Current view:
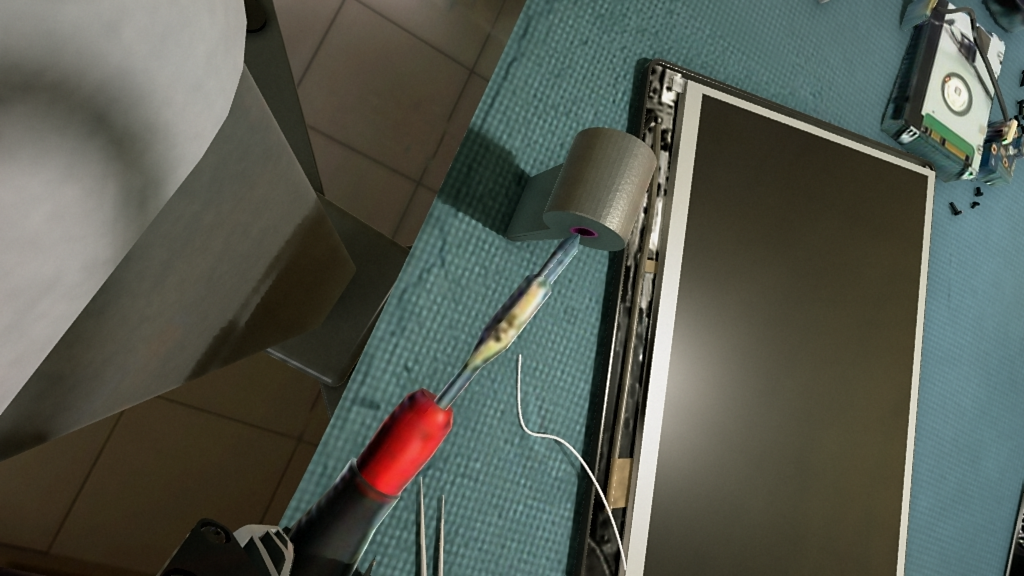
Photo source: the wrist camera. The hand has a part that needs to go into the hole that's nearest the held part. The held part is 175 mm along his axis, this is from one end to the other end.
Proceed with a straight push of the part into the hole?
No. Swing the part's back end 15° to the right and 3° nearer to the camera, pivoting on its leading end. Shift the part 1 mm to the right and 4 mm further from the camera. Then push it straight in.
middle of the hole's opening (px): (583, 232)
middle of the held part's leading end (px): (578, 233)
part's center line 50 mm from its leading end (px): (490, 353)
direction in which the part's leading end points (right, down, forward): [0.59, -0.80, 0.07]
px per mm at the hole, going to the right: 2.9
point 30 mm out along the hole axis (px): (551, 311)
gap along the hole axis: 2 mm
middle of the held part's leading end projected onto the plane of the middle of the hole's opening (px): (580, 227)
